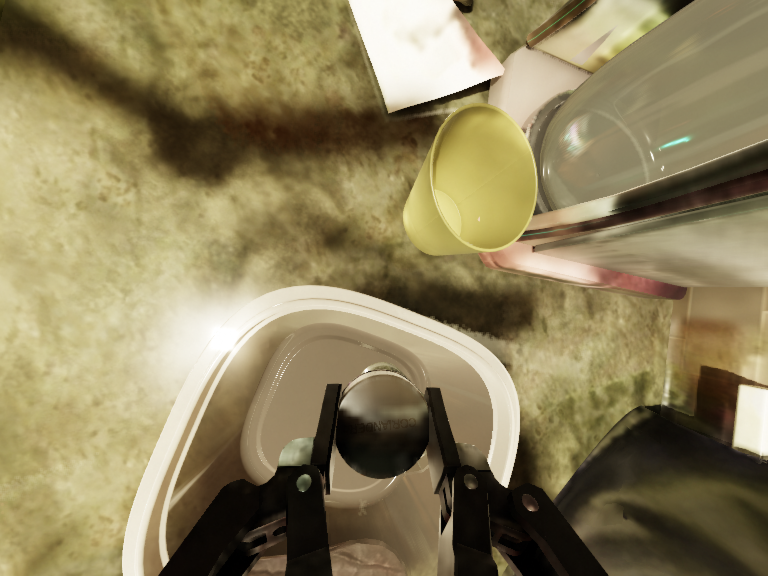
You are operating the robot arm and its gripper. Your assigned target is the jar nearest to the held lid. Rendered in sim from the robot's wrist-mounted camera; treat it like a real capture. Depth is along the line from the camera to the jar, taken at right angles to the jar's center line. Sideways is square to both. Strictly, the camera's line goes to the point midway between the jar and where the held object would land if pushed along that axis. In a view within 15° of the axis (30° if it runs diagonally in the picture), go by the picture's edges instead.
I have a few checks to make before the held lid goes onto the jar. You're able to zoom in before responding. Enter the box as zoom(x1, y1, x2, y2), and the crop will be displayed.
zoom(270, 260, 510, 500)
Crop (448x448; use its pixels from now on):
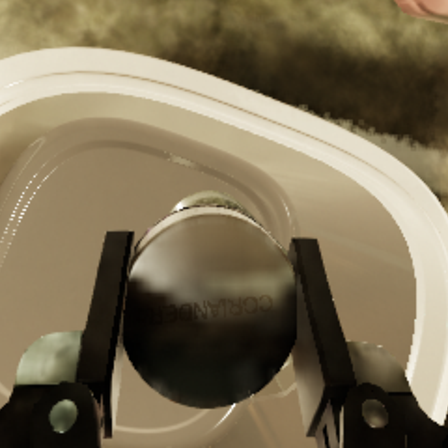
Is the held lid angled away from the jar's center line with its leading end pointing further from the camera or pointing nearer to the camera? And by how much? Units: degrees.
Further, 12°
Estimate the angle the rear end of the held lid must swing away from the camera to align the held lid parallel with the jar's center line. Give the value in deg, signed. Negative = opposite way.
+12
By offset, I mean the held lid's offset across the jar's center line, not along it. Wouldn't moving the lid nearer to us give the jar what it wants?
No
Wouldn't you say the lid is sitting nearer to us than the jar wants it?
Yes
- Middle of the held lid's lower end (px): (206, 291)
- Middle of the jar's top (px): (266, 335)
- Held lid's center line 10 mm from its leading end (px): (209, 302)
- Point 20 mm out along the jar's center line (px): (292, 379)
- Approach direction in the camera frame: [-0.22, 0.01, 0.98]
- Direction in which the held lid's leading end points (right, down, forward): [-0.08, 0.17, 0.98]
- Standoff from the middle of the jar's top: 8 mm
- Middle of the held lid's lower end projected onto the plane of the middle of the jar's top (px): (200, 278)
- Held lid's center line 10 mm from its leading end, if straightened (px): (215, 309)
